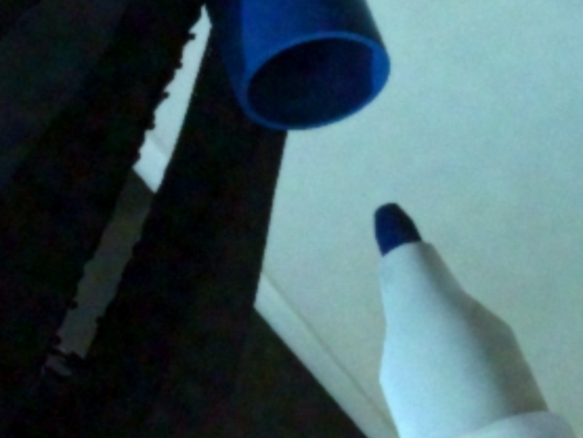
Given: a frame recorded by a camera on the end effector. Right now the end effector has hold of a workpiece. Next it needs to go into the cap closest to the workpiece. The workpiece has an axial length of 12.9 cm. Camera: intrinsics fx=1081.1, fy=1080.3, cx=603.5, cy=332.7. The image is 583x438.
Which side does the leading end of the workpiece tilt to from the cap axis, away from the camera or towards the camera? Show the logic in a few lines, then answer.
If it were straight, the workpiece would be seen about 62° from end-on
It's seen about 57° from end-on
Its back end leans 62 - 57 = 5° towards the camera, so its leading end points away from the camera
Final answer: away
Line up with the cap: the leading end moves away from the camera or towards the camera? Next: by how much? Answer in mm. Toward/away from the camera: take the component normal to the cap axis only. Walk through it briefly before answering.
Leading end at (384, 205), cap at (316, 83)
Gap along the axis ≈ 14.3 mm
Pushed straight in, it lands at (338, 87)
Its miss has a component of 10.4 px away from the camera
Scale that way ≈ 5.98 px/mm
Offset = 10.4 / 5.98 = 1.7 mm
Final answer: towards, 1.7 mm
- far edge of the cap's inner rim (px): (330, 119)
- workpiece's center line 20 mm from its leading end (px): (457, 382)
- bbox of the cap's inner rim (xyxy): [246, 37, 382, 125]
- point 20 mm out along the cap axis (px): (381, 255)
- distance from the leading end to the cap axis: 2.6 mm
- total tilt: 5°
